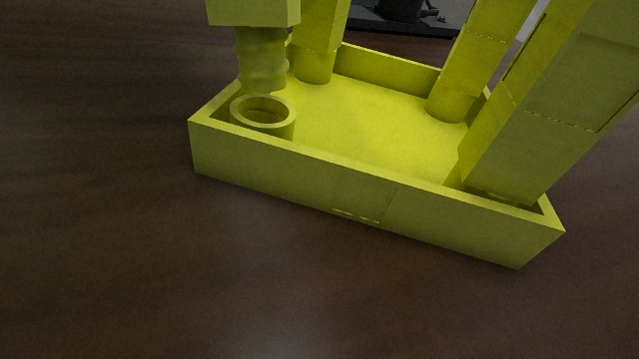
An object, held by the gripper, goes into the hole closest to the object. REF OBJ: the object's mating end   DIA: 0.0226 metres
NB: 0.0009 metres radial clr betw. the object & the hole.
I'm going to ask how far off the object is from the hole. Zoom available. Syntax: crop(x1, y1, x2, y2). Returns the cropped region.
crop(180, 0, 360, 180)
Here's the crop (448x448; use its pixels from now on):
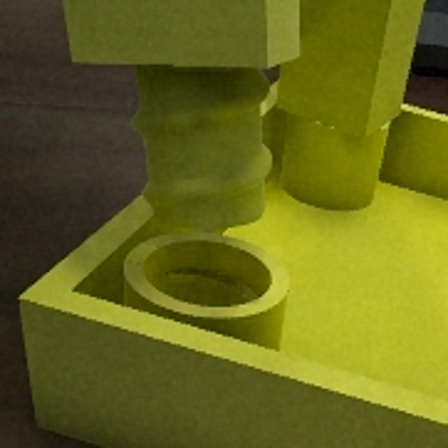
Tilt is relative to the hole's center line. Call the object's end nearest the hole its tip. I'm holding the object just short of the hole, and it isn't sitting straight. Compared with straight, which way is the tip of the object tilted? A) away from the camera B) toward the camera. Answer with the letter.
B
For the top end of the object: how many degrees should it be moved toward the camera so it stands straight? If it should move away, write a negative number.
+12°
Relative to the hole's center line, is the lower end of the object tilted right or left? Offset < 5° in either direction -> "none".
Right
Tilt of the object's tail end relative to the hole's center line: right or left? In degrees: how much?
Left, 8°
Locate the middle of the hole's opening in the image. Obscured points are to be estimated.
(208, 271)
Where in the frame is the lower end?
(209, 215)
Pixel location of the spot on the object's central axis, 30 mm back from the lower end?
(194, 26)
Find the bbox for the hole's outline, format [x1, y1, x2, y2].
[144, 240, 271, 306]
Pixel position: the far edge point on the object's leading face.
(211, 201)
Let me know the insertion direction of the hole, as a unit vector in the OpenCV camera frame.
[-0.18, 0.72, 0.67]
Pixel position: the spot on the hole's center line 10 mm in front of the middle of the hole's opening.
(211, 224)
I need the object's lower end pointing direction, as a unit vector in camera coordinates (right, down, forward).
[-0.02, 0.85, 0.52]
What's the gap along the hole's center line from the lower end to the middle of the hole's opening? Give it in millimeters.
12.1 mm
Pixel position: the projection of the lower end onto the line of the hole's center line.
(212, 214)
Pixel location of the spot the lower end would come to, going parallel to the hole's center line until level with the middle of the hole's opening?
(205, 273)
